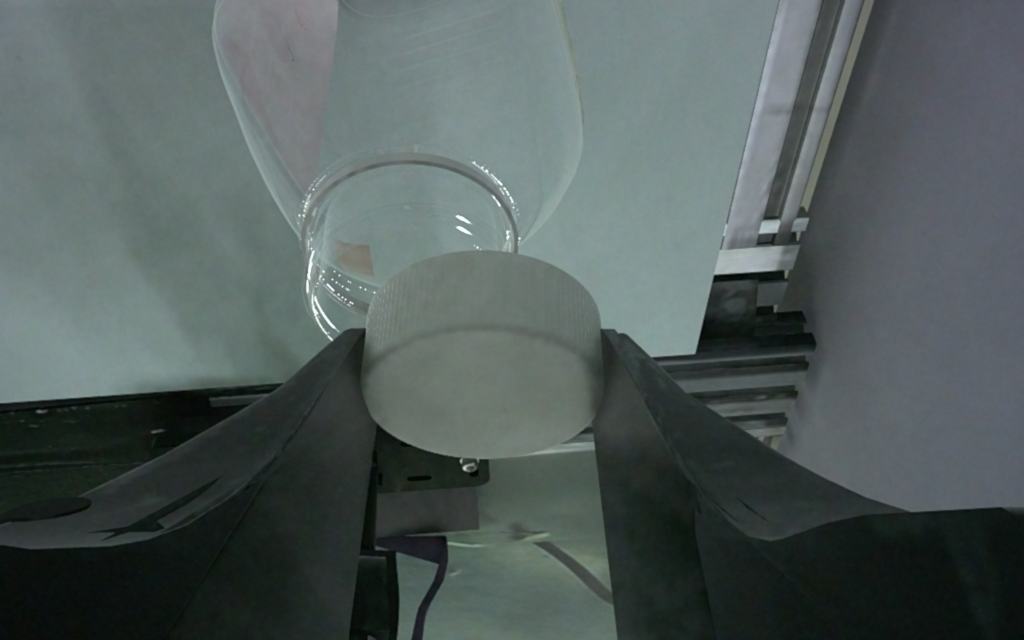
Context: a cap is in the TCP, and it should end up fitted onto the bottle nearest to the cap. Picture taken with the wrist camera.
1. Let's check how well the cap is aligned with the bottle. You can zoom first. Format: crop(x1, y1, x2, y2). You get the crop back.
crop(220, 0, 830, 610)
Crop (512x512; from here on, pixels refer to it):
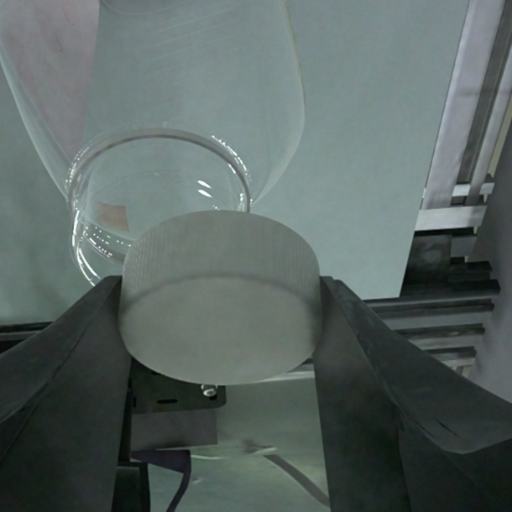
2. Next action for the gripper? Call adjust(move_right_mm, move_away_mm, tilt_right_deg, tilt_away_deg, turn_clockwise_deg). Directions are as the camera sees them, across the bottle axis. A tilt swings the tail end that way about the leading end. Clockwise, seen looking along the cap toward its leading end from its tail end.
adjust(-13.2, -2.3, 4, -5, 0)
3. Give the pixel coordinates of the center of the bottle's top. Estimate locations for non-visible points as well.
[160, 255]
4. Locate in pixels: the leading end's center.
[221, 276]
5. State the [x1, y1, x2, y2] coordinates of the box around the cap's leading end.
[123, 209, 319, 330]
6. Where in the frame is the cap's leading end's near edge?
[222, 209]
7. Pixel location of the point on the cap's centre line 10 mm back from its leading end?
[220, 313]
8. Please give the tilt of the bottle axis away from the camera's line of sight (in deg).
46
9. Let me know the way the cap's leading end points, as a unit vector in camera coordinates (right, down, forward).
[0.00, -0.78, 0.62]
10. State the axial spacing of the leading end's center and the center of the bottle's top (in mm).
5
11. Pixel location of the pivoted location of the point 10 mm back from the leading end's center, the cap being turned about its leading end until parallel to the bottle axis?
[224, 311]
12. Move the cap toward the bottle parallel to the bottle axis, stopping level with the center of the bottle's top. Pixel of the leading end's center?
[220, 260]
